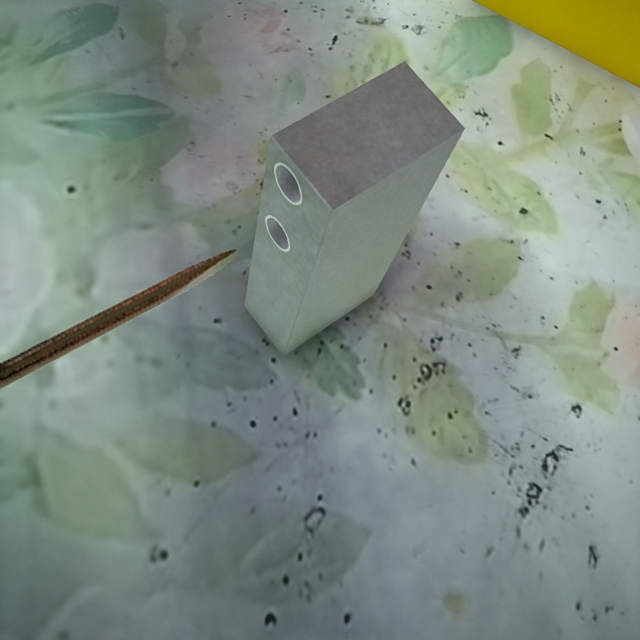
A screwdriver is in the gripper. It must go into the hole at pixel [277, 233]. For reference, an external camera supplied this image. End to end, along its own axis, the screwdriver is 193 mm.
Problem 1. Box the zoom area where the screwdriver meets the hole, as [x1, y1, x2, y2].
[140, 140, 360, 360]
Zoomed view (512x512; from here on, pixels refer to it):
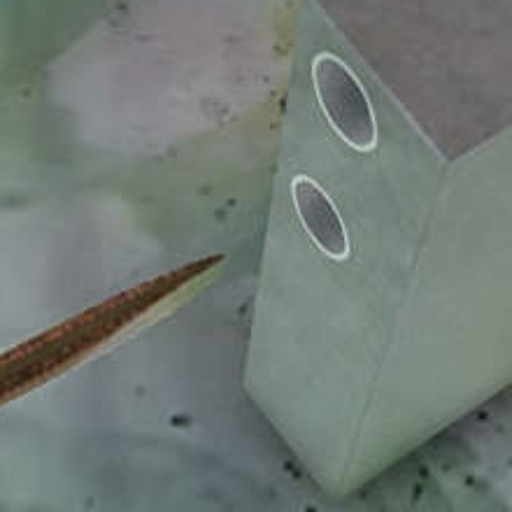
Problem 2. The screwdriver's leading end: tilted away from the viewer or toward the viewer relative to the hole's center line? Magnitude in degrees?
2.6° away
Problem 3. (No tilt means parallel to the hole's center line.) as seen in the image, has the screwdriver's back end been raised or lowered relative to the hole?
it's been raised.
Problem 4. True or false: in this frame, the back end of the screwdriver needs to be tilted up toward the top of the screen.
False
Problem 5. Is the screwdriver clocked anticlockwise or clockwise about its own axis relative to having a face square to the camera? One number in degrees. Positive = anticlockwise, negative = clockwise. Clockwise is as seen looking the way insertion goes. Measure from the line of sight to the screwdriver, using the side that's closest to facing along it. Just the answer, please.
+21.7
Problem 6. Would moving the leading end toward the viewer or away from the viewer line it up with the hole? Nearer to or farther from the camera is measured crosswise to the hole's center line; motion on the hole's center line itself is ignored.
away
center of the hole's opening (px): [320, 218]
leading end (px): [220, 265]
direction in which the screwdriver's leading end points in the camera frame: [0.80, -0.47, 0.38]
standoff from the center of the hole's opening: 16.4 mm
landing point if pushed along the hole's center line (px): [337, 194]
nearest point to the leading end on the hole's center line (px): [207, 287]
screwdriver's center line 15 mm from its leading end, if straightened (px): [106, 335]
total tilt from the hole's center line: 4.5°
